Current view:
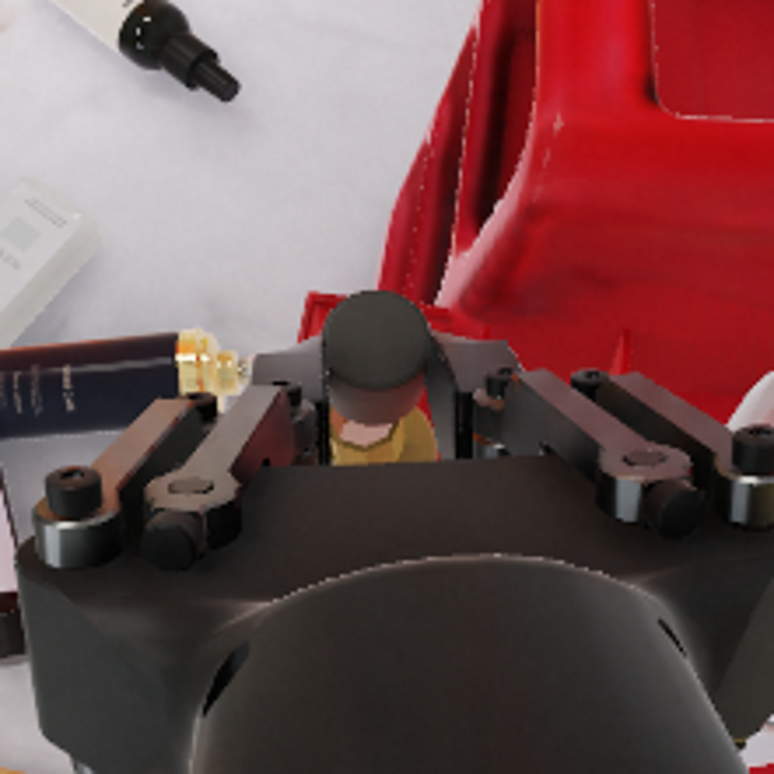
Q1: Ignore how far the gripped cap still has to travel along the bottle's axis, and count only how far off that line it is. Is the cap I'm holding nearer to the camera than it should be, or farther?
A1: It's farther than it should be.
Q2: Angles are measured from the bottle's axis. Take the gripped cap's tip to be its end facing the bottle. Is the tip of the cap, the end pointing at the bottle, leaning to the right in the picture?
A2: No
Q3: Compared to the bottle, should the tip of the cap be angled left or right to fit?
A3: Right.
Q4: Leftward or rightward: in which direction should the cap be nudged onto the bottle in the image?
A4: Leftward
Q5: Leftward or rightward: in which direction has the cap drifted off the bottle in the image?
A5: Rightward
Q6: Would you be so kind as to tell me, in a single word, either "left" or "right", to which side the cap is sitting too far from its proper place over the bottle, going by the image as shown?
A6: right
